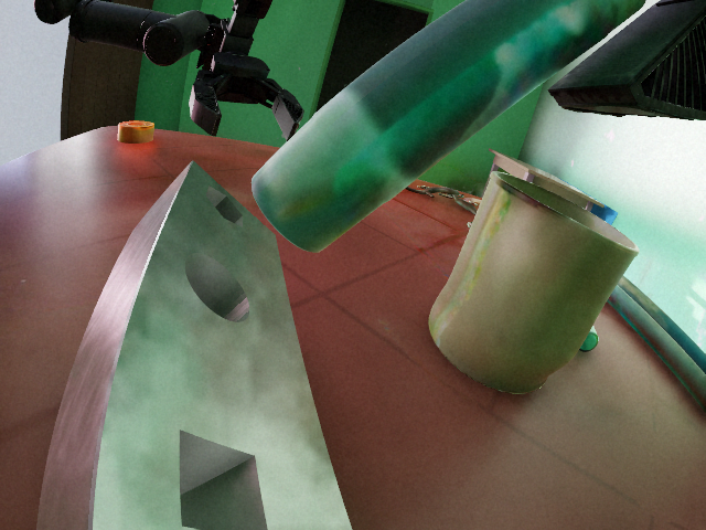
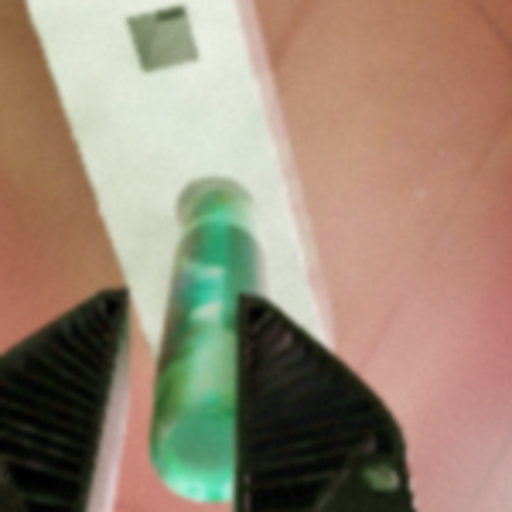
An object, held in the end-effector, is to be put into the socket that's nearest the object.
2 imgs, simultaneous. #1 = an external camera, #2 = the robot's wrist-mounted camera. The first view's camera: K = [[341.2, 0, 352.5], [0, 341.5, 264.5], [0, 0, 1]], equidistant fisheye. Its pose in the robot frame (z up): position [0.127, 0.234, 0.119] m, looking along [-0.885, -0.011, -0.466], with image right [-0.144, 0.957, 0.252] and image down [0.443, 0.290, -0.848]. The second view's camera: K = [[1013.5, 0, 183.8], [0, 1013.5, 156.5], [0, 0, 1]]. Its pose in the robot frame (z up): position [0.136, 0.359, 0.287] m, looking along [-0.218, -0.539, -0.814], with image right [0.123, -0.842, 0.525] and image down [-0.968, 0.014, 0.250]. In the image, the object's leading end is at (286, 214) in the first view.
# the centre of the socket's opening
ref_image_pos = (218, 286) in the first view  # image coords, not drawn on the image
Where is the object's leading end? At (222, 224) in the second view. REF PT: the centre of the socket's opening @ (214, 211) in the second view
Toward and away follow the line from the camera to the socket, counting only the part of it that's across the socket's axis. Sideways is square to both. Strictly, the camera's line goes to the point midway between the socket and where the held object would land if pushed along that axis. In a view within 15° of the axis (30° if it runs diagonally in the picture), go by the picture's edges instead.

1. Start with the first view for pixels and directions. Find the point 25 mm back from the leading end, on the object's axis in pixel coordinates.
(386, 129)
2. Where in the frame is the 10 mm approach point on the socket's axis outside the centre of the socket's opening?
(244, 261)
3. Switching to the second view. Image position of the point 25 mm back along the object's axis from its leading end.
(220, 269)
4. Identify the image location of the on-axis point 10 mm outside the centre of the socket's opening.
(212, 229)
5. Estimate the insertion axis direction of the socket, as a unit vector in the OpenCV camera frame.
[0.08, -0.45, 0.89]
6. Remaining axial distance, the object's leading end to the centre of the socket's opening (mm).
28.4 mm
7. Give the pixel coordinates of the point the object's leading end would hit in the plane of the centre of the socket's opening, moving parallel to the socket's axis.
(227, 170)
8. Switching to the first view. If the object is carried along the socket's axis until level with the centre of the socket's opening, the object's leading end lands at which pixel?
(195, 300)
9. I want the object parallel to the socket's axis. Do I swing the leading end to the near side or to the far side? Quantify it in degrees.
8° to the near side
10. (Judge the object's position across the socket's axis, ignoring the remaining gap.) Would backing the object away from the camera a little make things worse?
No
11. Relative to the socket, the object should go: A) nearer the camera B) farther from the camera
B
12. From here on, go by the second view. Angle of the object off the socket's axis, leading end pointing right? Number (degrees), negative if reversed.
-1
